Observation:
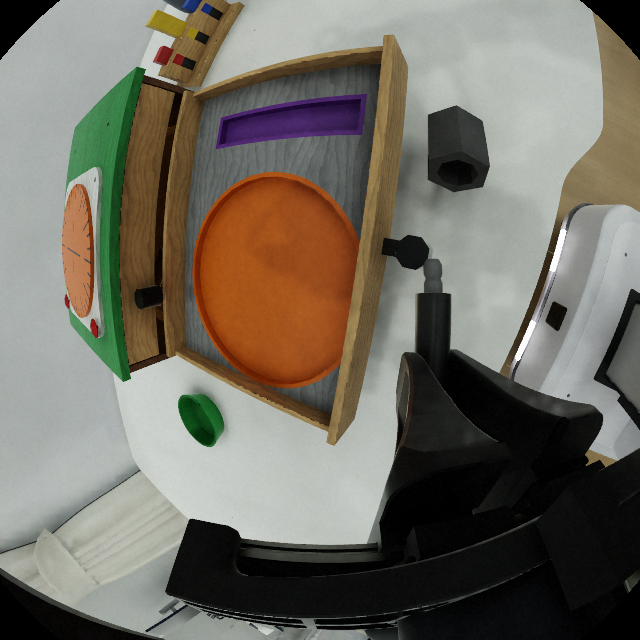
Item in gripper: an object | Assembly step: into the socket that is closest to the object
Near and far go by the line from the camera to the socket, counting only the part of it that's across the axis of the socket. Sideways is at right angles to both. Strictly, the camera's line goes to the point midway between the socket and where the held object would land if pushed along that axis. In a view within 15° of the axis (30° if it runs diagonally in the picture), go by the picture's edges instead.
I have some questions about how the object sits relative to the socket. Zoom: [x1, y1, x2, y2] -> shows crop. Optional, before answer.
[240, 40, 600, 400]
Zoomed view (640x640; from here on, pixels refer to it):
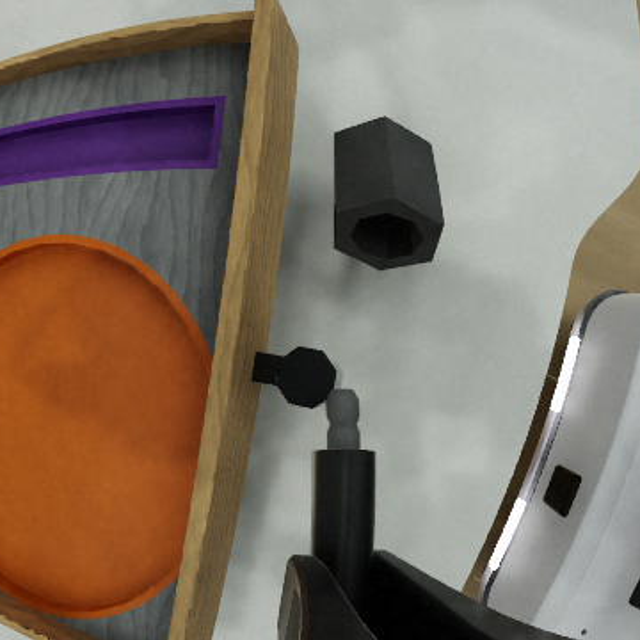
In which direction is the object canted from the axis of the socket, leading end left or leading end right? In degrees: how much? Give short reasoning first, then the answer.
Leading end at [342, 390]
30 mm back along its center line: [343, 520]
If it were straight, that would be at [328, 518]
The difference has a component of 13.7 px right
At about 4.34 px/mm, that's 13.7 / 4.34 = 3.2 mm
Its rear end leans asin(3.2 / 30) = 6° that way, so its leading end points left
=> Left, 6 degrees
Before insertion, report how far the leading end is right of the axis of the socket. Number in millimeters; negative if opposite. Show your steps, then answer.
Leading end at [342, 390], socket at [387, 237]
Gap along the axis ≈ 42.5 mm
Pushed straight in, it lands at [348, 243]
Its miss has a component of 39.3 px left
Scale that way ≈ 3.77 px/mm
Offset = 39.3 / 3.77 = 10.4 mm
=> -10.4
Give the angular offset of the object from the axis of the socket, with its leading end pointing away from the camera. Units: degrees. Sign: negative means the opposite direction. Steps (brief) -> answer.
If it were straight, the object would be seen about 68° from end-on
It's seen about 81° from end-on
Its rear end leans 81 - 68 = 13° away from the camera, so its leading end points towards the camera
=> -13
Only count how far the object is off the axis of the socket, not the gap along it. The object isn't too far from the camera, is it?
Yes, it is.
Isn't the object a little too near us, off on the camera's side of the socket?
No
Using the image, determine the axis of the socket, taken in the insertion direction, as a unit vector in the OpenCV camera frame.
[0.18, -0.98, 0.11]
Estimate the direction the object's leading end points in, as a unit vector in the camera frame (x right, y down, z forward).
[0.00, -1.00, -0.05]
